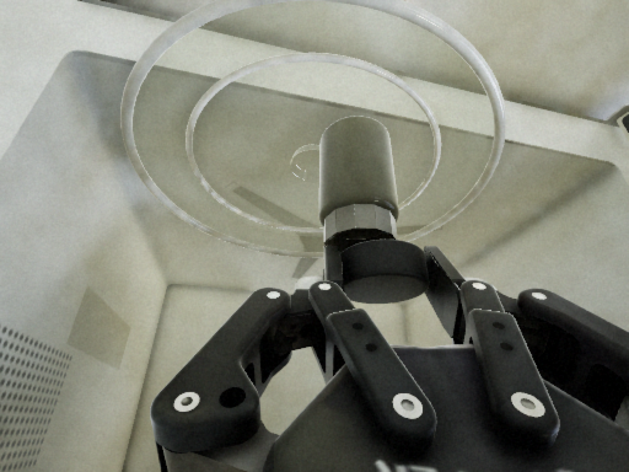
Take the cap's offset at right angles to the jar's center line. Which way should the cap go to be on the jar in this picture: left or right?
left

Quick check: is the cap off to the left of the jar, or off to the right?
It's off to the right.
